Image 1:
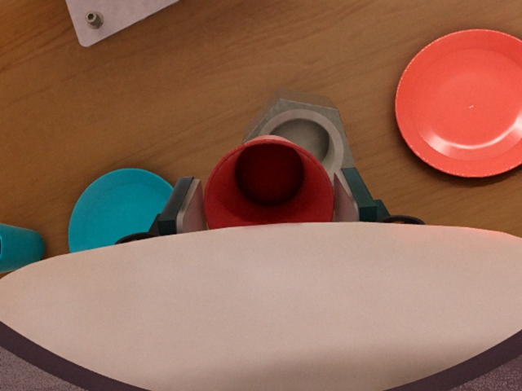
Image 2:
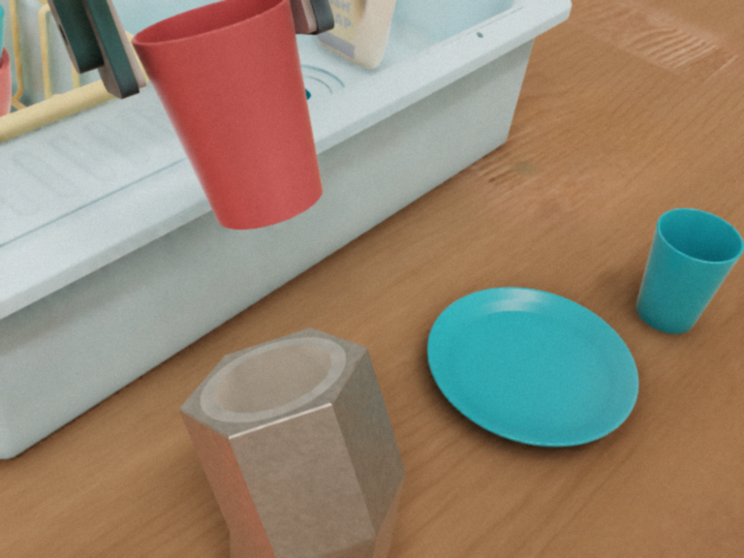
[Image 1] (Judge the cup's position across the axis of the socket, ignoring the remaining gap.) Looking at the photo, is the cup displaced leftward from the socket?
Yes
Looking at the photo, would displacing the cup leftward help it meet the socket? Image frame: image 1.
No
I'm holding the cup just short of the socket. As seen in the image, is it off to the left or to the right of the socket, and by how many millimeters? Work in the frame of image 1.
To the left, 15.3 mm
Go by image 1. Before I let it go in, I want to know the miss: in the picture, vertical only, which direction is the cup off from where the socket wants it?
Up
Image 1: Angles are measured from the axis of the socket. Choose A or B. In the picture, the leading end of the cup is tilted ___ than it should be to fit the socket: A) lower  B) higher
A
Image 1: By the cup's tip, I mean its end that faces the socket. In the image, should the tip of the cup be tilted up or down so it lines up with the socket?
up
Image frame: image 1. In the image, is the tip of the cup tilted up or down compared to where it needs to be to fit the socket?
down
